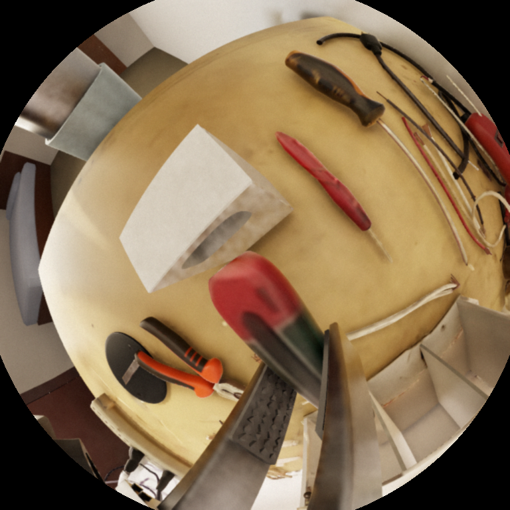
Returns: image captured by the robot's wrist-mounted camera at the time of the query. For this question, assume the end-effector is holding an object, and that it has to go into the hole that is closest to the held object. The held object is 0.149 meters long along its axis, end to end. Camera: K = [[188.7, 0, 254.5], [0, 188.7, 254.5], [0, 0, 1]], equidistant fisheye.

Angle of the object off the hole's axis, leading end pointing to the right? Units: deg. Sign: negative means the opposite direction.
0

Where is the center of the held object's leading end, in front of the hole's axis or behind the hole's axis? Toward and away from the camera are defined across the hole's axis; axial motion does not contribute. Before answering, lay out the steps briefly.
Leading end at [227, 264], hole at [216, 241]
Gap along the axis ≈ 9.5 mm
Pushed straight in, it lands at [213, 246]
Its miss has a component of 2.1 px away from the viewer
Scale that way ≈ 0.65 px/mm
Offset = 2.1 / 0.65 = 3.2 mm
Answer: behind

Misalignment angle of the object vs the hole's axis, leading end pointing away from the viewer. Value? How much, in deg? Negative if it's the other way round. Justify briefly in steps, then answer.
Leading end at [227, 264]
50 mm back along its center line: [299, 353]
If it were straight, that would be at [301, 357]
The difference has a component of 4.3 px away from the viewer
At about 1.02 px/mm, that's 4.3 / 1.02 = 4.2 mm
Its back end leans asin(4.2 / 50) = 5° that way, so its leading end points toward the viewer
Answer: -5
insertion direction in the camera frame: [-0.61, -0.79, 0.09]
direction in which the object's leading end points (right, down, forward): [-0.61, -0.79, 0.00]
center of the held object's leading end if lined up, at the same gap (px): [230, 261]
